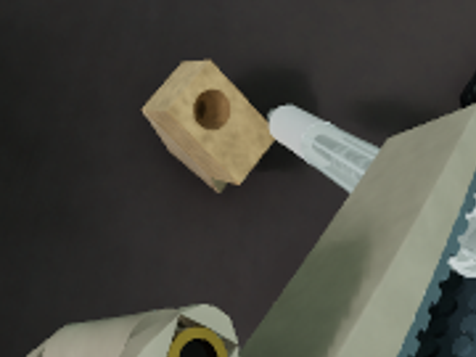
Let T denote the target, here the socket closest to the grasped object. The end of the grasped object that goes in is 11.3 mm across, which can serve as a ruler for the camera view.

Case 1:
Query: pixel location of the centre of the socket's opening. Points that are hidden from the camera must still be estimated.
(212,109)

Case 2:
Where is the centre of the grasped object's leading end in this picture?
(273,115)

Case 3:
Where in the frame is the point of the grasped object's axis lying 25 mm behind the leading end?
(292,127)

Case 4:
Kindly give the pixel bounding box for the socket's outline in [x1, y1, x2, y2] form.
[193, 88, 230, 130]

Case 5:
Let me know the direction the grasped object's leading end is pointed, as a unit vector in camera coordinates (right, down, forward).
[-0.14, -0.23, 0.96]

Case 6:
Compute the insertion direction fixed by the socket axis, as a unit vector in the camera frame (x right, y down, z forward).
[-0.46, -0.13, 0.88]

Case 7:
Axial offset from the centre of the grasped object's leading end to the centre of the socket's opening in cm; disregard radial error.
0.81 cm

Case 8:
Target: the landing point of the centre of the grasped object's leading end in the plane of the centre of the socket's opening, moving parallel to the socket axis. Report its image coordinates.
(261,114)

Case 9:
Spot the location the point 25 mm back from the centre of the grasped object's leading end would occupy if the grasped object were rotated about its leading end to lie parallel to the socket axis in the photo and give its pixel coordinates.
(318,119)

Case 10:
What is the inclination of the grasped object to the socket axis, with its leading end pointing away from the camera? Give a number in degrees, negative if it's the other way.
+19

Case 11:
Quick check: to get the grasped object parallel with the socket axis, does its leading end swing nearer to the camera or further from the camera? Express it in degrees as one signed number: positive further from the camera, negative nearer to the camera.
-19

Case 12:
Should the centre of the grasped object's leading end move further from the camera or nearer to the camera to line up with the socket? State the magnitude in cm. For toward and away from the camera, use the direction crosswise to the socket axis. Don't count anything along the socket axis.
1.87 cm nearer
